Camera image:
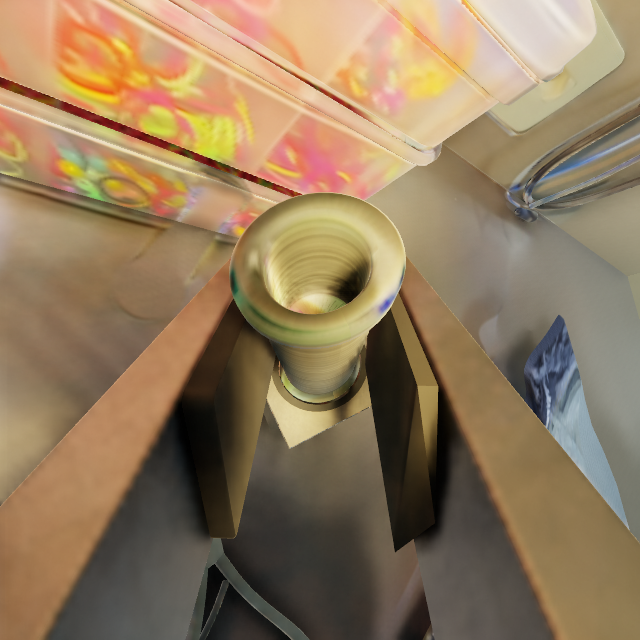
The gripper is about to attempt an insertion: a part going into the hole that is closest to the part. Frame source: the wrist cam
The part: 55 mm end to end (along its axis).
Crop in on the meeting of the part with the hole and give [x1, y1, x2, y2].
[230, 220, 420, 410]
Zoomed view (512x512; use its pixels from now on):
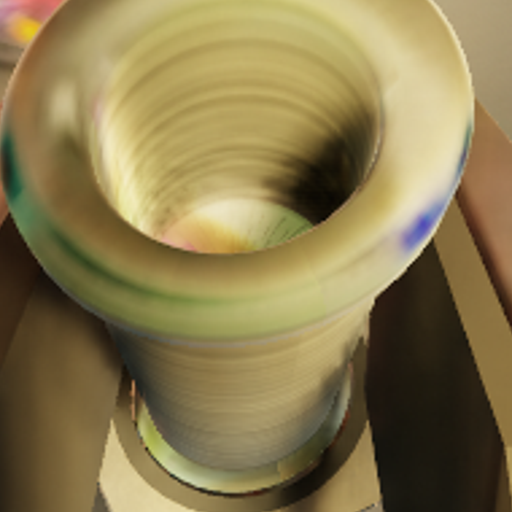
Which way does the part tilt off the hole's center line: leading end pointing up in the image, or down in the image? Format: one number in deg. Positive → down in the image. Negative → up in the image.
8
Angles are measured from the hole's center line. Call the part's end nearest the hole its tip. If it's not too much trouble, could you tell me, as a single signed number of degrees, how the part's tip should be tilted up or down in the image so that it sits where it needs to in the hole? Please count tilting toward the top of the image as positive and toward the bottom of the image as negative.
+8°
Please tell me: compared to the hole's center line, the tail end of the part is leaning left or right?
Left
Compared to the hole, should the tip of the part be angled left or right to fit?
Left.
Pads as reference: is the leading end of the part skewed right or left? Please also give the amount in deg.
1° right
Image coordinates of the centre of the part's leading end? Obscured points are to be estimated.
(241, 388)
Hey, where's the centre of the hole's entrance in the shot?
(243, 390)
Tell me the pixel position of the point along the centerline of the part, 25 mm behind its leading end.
(231, 325)
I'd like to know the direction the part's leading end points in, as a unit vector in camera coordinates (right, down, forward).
[0.03, 0.29, 0.96]
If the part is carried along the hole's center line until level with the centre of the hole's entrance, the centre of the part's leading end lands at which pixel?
(238, 390)
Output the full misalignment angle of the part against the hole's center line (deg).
9
